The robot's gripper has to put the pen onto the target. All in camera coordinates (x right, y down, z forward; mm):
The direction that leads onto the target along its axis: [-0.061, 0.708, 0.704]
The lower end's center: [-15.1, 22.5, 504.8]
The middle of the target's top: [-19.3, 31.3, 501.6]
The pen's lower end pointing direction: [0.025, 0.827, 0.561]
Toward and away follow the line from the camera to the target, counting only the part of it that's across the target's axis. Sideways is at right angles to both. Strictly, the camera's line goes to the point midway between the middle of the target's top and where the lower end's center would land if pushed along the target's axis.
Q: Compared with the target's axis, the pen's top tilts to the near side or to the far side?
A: far side
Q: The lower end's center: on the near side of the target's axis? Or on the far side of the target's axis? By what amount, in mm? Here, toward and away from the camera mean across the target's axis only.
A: far side, 8.5 mm
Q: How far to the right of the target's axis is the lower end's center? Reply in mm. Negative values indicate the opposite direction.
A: 3.8
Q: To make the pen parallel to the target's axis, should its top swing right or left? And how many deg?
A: right, 5°
